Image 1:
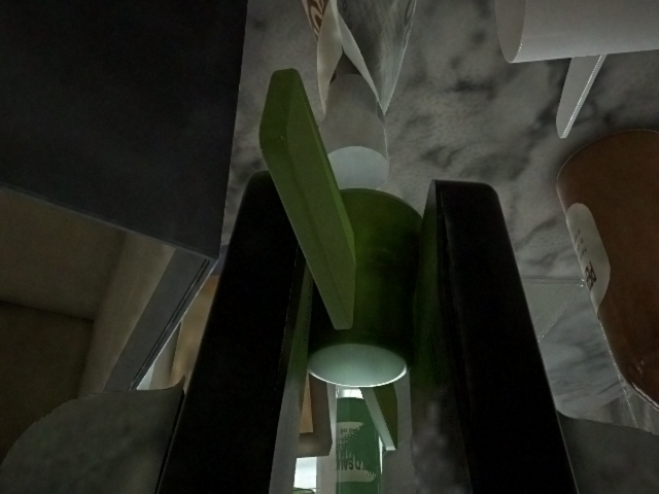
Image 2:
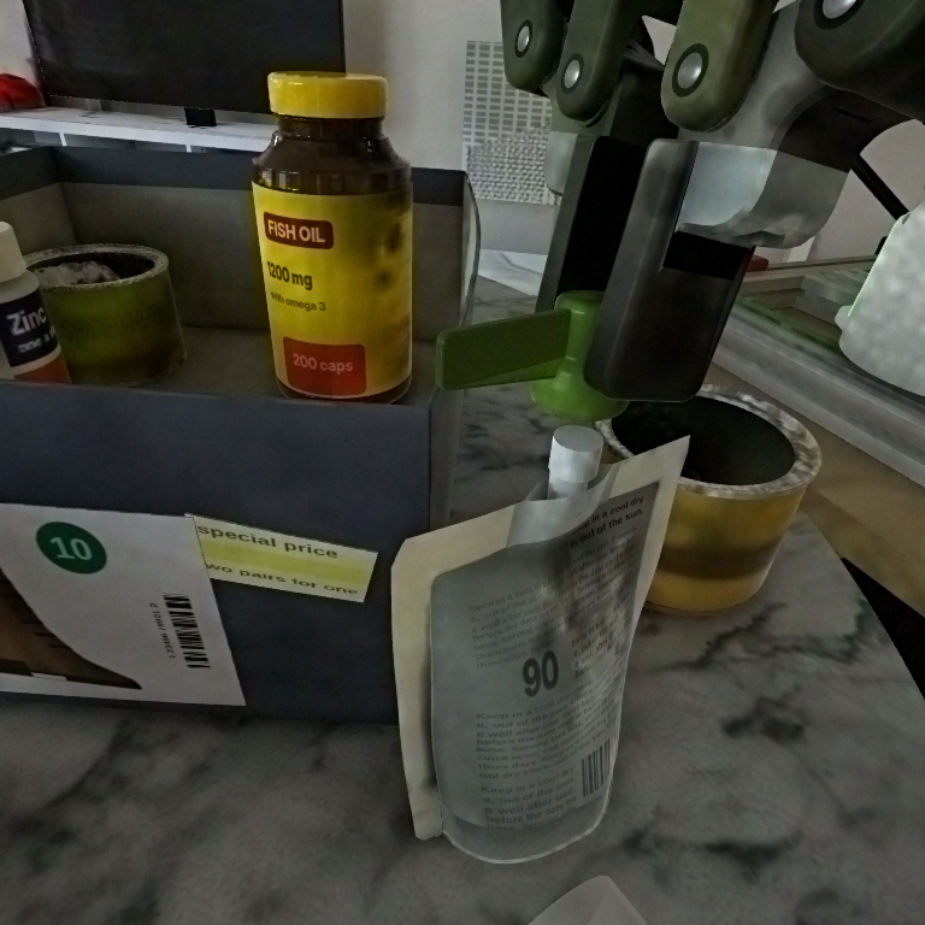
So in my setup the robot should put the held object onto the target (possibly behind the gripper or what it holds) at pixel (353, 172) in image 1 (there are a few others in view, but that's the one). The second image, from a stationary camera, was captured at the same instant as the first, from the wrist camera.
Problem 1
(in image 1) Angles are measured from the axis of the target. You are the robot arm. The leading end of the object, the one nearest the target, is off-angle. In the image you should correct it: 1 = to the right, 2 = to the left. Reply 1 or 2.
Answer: 2

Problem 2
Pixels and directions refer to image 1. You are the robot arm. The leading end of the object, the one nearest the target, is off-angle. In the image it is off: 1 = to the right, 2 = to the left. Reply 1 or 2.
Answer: 1

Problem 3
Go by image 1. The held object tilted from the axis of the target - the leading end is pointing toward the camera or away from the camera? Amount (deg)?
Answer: Away, 2.4°

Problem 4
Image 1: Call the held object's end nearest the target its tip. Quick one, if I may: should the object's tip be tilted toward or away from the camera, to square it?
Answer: Toward

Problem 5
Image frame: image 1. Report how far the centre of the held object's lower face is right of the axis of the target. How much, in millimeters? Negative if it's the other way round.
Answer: 0.4

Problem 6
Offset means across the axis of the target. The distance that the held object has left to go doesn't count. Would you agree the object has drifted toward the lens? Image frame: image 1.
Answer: No
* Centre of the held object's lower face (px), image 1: (359, 224)
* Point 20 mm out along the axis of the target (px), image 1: (359, 298)
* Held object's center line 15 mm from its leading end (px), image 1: (355, 323)
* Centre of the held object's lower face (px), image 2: (577, 407)
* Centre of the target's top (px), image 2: (578, 437)
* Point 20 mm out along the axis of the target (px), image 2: (596, 341)
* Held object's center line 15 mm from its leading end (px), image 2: (589, 328)
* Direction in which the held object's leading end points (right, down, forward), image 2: [-0.05, 0.87, 0.49]
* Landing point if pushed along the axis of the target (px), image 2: (571, 441)
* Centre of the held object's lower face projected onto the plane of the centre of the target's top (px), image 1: (357, 182)

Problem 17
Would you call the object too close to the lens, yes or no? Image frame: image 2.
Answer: Yes

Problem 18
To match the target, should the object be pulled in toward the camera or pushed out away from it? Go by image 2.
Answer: Pushed out
